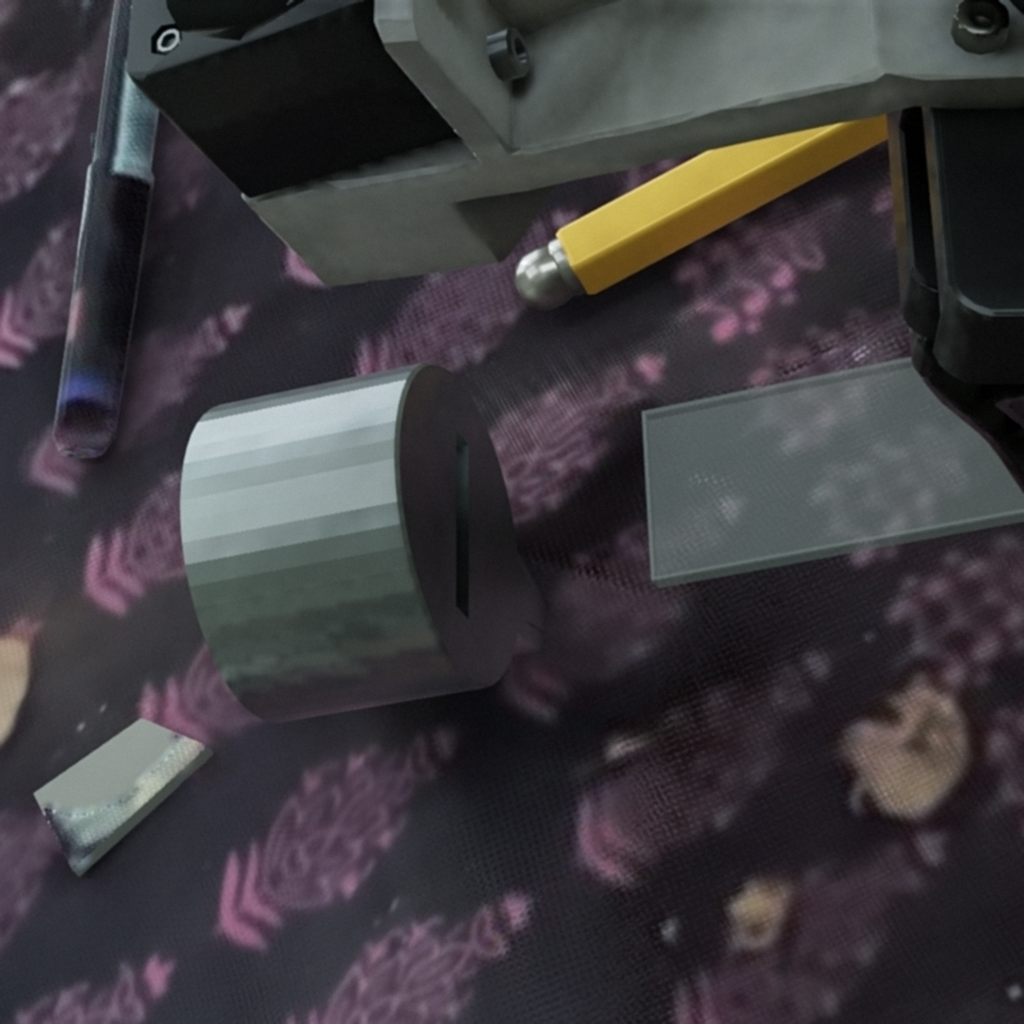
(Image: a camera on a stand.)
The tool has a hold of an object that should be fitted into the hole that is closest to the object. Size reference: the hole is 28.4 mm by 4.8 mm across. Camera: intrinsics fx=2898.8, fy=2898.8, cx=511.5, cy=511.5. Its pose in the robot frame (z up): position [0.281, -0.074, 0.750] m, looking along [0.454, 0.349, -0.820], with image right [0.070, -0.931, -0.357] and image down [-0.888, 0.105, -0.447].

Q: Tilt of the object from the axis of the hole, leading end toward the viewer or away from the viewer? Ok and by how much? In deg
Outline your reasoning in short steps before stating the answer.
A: If it were straight, the object would be seen about 75° from end-on
It's seen about 75° from end-on
Its tail end leans 75 - 75 = 0°
=> 0°
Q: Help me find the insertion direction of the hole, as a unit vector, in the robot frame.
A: [-0.08, 1.00, 0.00]
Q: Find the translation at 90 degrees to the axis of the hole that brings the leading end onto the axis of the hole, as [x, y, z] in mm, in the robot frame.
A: [-0.4, 0.0, 3.6]
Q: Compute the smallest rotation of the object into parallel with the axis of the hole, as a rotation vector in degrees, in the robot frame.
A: [0, 0, -1]
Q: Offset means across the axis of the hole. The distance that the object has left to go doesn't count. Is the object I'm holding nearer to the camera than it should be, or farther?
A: It's farther than it should be.
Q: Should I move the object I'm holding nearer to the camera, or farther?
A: I should move it nearer.
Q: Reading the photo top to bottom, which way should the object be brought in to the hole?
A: Toward the top
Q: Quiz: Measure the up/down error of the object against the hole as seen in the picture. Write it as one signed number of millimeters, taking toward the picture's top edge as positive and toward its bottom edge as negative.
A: -1.4 mm
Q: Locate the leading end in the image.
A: (649, 498)
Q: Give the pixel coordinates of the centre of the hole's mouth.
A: (462, 523)
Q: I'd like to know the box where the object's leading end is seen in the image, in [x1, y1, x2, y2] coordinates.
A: [641, 410, 657, 588]
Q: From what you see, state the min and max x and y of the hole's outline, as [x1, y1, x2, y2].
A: [456, 429, 468, 619]
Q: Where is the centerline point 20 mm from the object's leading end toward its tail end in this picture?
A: (786, 472)
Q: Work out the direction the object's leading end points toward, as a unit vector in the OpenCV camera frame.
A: [-0.94, 0.18, 0.30]
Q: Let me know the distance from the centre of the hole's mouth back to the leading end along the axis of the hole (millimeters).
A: 26.9
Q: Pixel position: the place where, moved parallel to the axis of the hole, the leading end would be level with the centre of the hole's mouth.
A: (471, 532)
